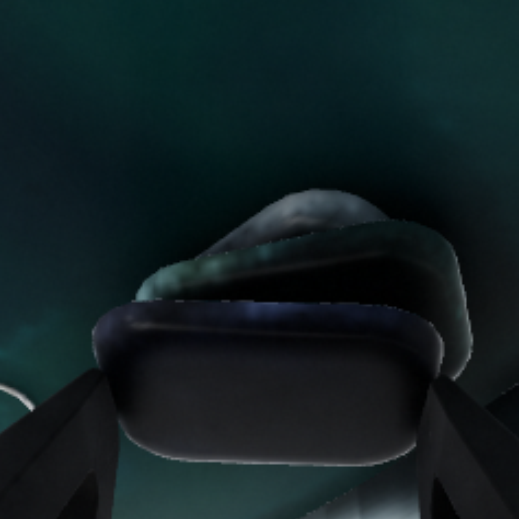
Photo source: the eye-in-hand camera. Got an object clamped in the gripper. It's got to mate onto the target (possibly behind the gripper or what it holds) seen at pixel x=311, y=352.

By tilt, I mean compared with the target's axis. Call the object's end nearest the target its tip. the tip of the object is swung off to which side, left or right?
right
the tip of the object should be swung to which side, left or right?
left
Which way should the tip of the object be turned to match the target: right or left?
Left
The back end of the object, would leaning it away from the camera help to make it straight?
No
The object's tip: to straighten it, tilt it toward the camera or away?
Away, by 3°.
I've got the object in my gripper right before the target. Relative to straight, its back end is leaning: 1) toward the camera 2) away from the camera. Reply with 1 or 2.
2
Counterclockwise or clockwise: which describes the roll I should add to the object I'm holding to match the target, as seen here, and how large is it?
Counterclockwise, 15°.
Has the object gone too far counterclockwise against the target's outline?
No
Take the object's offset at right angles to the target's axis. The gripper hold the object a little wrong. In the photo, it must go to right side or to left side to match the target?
Right side
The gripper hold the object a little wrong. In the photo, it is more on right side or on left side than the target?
Left side
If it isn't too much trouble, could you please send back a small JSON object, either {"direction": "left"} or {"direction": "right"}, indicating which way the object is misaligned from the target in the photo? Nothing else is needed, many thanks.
{"direction": "left"}
